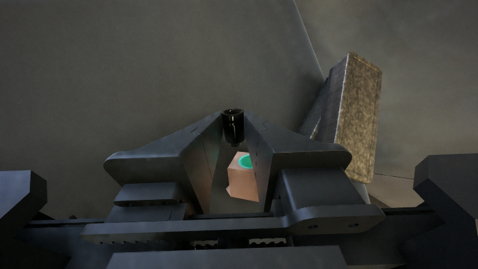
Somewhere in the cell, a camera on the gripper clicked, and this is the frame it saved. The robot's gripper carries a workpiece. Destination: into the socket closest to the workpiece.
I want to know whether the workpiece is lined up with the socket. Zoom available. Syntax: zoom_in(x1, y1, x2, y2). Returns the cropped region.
zoom_in(180, 100, 280, 200)
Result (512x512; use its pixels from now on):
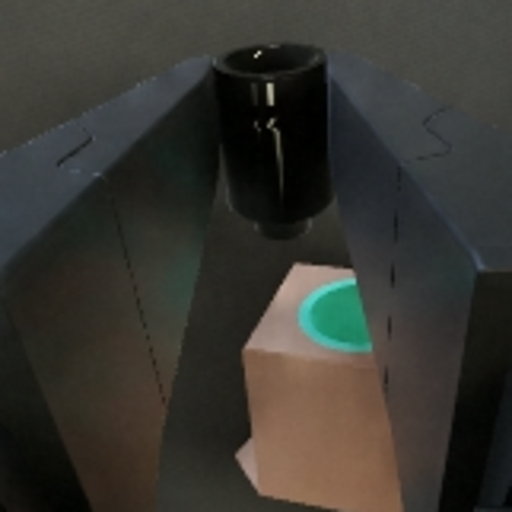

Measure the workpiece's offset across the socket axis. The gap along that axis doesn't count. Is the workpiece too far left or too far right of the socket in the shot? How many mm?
Left, 12 mm

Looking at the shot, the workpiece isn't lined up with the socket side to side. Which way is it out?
Left

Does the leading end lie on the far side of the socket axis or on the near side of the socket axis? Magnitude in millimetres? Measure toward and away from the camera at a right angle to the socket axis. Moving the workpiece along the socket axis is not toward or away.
1 mm to the far side

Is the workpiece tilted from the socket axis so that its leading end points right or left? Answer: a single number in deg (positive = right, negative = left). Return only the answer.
-0.5

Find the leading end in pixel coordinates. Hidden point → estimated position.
(283, 228)

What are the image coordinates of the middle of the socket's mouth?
(361, 312)

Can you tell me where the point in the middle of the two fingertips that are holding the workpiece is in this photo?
(277, 75)

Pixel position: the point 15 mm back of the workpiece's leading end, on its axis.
(277, 145)

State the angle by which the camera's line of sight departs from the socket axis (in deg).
56.0

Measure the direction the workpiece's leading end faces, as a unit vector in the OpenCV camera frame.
[0.06, 0.90, 0.42]

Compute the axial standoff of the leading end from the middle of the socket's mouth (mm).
17

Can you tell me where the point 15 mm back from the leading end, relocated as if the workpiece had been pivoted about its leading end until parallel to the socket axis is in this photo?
(276, 145)

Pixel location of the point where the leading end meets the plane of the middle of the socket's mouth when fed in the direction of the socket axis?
(291, 312)
